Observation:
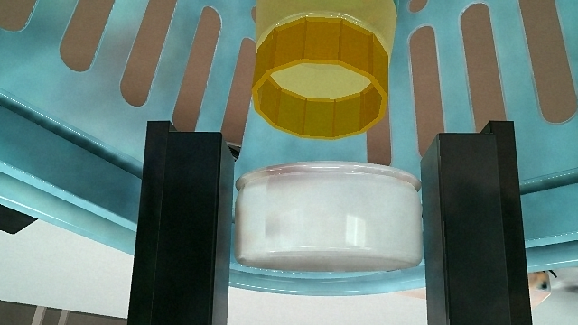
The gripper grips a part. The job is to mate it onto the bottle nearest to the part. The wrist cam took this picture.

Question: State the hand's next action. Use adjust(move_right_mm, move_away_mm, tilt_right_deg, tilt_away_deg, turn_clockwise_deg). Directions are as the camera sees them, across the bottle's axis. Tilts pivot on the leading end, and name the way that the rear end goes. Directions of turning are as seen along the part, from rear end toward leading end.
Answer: adjust(-3.1, 4.5, -4, -15, 0)
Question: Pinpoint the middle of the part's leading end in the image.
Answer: [327, 184]
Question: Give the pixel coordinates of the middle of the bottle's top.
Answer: [319, 103]
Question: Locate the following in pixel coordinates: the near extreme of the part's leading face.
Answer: [331, 160]
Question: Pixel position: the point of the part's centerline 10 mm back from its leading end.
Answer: [327, 231]
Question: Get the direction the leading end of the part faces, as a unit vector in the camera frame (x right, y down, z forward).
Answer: [0.02, -0.96, 0.26]
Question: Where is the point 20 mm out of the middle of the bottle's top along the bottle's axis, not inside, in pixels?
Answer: [313, 175]
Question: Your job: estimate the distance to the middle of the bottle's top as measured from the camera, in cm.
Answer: 13.7 cm
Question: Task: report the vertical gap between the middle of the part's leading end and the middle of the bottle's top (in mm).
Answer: 24.3
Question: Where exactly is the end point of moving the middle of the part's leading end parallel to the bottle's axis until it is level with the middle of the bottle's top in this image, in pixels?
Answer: [332, 93]
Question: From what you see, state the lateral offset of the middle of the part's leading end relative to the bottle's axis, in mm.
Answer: 5.4
